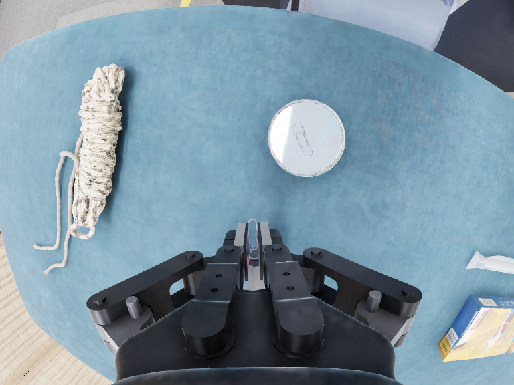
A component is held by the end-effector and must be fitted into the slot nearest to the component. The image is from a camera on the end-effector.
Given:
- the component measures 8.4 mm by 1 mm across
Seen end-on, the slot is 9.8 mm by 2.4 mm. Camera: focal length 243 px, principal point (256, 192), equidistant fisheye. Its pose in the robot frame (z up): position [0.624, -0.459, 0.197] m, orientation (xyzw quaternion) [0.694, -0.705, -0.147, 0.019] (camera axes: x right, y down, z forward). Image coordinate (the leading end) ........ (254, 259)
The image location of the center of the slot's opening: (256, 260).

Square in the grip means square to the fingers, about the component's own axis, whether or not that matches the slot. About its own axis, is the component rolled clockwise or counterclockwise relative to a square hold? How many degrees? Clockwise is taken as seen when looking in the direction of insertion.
Hard to tell from this view: probably between 16° clockwise and 22° counterclockwise. I'd look again from closer, or from another side.

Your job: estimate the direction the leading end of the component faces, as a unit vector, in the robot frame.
[-0.99, -0.02, 0.14]

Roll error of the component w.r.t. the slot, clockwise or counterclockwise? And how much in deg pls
Unclear from this view: probably between 18° counterclockwise and 56° counterclockwise. I'd look again from closer, or from another side.

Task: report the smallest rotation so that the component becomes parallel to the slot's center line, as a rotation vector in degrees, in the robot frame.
[0, -8, -1]

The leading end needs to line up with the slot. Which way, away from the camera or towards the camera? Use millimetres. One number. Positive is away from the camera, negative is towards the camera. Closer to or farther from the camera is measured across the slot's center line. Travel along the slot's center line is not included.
0.3

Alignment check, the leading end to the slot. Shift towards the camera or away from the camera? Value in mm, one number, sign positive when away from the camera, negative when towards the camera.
0.3

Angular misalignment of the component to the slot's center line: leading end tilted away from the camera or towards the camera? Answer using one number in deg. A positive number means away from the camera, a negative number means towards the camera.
-8

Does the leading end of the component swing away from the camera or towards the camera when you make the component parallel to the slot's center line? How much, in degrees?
Away, 8°

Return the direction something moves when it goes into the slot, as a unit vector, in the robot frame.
[-1.00, 0.00, 0.00]
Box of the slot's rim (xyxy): [249, 259, 263, 261]
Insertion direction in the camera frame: [0.04, 0.97, 0.23]
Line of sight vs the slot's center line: 61°
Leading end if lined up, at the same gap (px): (256, 259)
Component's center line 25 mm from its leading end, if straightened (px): (252, 225)
